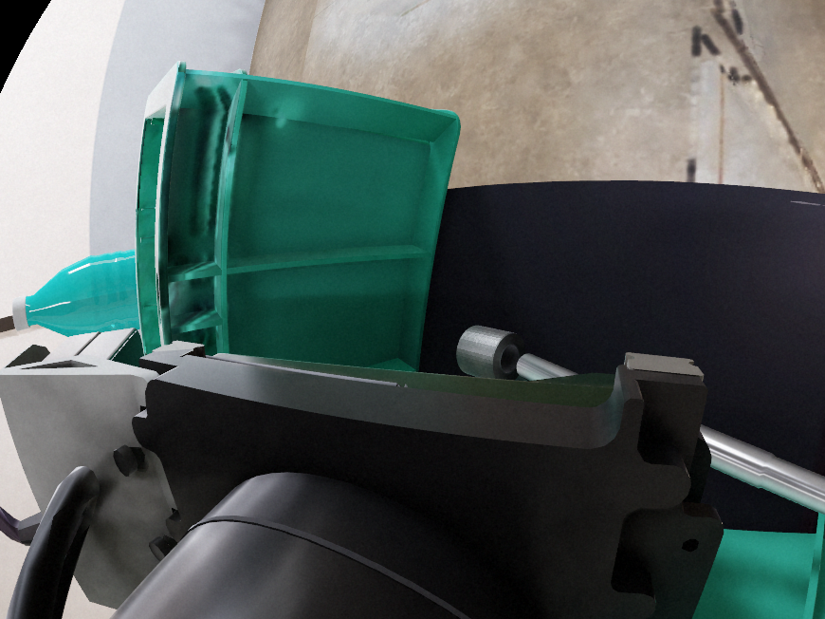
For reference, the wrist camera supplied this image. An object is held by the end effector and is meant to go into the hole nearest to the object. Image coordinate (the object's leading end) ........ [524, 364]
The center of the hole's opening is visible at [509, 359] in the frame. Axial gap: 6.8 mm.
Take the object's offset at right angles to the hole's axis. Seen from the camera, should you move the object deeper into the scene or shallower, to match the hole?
Shallower
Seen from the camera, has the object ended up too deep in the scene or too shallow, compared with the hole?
Too deep
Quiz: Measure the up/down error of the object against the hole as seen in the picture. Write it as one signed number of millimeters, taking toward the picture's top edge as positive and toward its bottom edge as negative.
-1 mm
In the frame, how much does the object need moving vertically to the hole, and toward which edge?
1 mm, toward the top edge
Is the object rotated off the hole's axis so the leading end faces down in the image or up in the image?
Up
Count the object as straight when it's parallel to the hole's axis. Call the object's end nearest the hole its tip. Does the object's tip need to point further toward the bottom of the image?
Yes
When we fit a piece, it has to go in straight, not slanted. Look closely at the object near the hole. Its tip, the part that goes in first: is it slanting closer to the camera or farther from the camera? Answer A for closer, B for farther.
B
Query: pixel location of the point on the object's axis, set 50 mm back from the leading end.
[618, 406]
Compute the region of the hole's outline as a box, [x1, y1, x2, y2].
[500, 345, 518, 372]
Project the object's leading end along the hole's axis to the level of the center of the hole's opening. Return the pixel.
[511, 361]
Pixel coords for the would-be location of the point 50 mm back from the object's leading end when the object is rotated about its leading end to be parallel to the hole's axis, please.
[637, 392]
